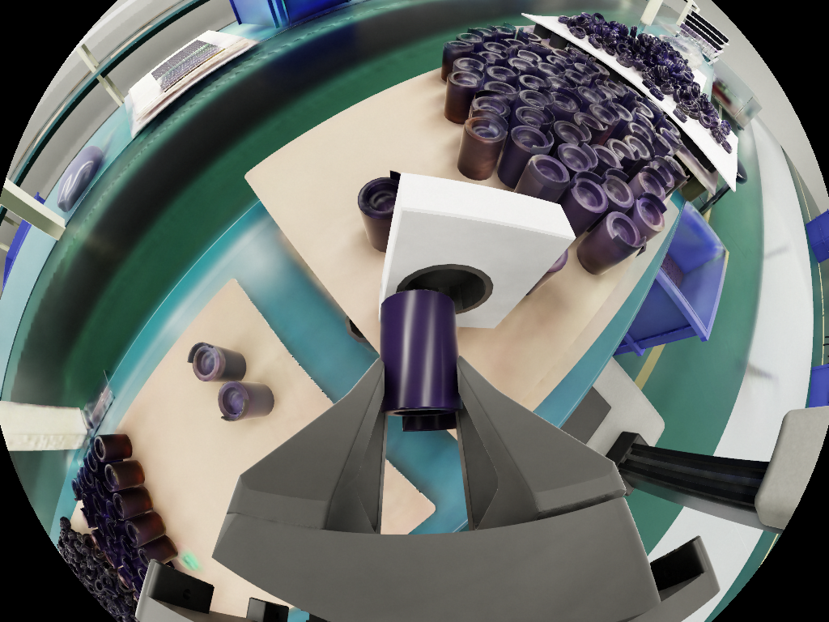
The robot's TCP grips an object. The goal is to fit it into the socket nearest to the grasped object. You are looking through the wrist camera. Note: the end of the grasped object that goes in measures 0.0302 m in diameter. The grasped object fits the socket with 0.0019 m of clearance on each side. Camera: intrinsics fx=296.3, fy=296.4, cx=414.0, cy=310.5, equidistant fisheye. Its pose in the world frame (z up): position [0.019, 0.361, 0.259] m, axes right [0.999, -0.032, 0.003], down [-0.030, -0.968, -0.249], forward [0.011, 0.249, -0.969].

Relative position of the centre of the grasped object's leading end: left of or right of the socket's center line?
Left

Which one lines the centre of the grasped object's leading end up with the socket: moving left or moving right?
Right

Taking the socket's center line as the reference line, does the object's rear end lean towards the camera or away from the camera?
Away

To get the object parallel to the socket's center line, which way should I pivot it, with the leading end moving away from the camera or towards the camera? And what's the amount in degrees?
Away, 3 degrees

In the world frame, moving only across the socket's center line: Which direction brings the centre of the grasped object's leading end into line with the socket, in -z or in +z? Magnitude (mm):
+z, 3 mm

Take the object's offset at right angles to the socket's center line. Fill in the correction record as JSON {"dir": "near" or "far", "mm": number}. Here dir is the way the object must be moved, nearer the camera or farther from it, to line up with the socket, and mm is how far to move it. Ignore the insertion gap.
{"dir": "near", "mm": 2}

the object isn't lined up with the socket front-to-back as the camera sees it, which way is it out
back, away from the camera

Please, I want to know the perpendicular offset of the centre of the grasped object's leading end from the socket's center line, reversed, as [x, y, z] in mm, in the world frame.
[11.4, 0.8, 3.2]

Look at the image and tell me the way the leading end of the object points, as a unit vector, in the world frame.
[0.00, 0.98, -0.18]

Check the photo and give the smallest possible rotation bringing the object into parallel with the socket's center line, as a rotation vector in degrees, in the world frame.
[-3, 0, 0]

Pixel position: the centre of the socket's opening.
(444, 293)

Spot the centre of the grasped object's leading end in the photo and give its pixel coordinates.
(417, 306)

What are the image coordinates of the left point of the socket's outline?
(403, 296)

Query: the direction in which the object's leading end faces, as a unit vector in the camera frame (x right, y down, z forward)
[-0.03, -0.91, 0.42]

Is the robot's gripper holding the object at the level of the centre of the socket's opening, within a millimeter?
No

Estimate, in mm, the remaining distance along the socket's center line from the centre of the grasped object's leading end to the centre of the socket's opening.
4 mm

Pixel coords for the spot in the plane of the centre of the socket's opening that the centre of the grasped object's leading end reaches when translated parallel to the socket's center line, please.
(417, 298)
